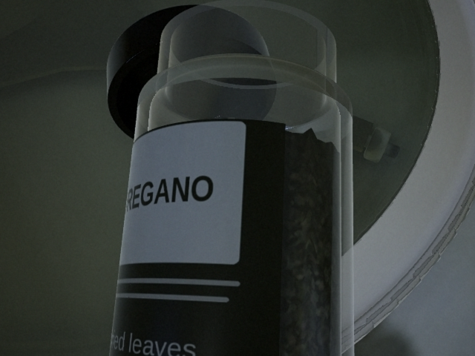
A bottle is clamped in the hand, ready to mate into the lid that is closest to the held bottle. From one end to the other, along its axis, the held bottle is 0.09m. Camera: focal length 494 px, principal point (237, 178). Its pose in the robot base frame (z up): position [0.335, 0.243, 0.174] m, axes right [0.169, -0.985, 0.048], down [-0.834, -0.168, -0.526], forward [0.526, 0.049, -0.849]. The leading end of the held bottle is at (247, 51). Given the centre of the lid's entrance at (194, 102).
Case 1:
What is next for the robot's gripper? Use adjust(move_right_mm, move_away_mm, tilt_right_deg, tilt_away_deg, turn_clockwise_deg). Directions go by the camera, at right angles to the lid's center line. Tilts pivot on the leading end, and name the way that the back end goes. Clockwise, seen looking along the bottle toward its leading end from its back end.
adjust(-14.8, 22.8, 14, -17, 0)
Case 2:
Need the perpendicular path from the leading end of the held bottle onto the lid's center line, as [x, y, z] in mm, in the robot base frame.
[-4.2, 10.3, -24.8]
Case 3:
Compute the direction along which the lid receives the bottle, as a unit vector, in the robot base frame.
[0.94, 0.33, -0.02]
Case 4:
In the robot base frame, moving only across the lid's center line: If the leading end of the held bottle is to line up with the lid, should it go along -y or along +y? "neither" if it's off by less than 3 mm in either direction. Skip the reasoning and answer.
+y
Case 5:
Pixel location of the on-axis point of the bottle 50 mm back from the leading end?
(235, 288)
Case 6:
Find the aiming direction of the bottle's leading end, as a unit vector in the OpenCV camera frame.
[0.05, -0.96, 0.26]
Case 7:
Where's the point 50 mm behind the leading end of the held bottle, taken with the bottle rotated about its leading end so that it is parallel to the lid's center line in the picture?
(303, 266)
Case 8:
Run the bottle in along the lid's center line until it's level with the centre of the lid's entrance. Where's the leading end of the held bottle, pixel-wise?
(240, 23)
